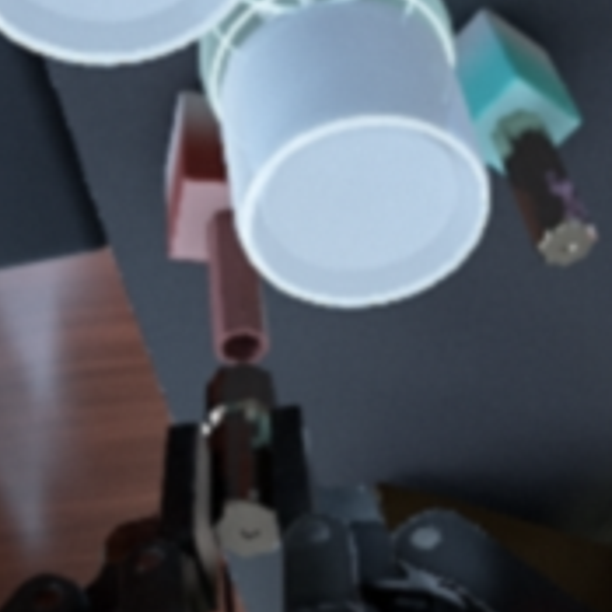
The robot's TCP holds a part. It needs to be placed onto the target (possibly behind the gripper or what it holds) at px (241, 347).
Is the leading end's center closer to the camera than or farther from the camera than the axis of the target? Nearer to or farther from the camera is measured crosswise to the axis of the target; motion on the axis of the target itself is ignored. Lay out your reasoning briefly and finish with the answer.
Leading end at (241, 390), target at (241, 347)
Gap along the axis ≈ 9.9 mm
Pushed straight on, it lands at (238, 358)
Its miss has a component of 10.7 px farther from the camera
Scale that way ≈ 2.68 px/mm
Offset = 10.7 / 2.68 = 4.0 mm
=> Farther
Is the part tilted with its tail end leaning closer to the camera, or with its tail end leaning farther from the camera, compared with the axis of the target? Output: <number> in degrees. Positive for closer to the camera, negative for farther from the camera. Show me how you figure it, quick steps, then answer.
Leading end at (241, 390)
30 mm back along its center line: (246, 473)
If it were straight, that would be at (251, 496)
The difference has a component of 19.6 px closer to the camera
At about 2.51 px/mm, that's 19.6 / 2.51 = 7.8 mm
Its tail end leans asin(7.8 / 30) = 15° that way, so its leading end points farther from the camera
=> 15
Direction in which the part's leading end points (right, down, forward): [-0.08, -0.61, 0.79]
